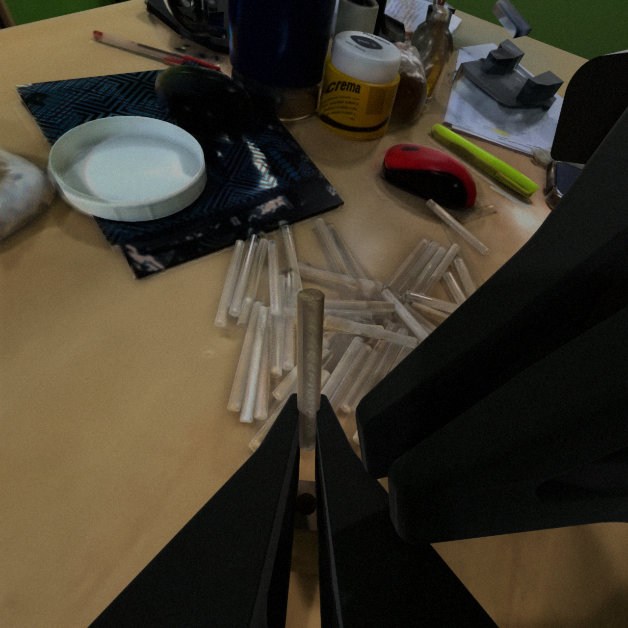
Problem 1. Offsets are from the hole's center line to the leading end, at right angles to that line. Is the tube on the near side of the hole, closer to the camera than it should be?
No
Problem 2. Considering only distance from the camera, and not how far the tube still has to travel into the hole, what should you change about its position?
Move it closer to the camera
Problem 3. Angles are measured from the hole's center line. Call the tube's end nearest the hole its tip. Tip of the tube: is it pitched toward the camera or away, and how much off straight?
Toward, 4°
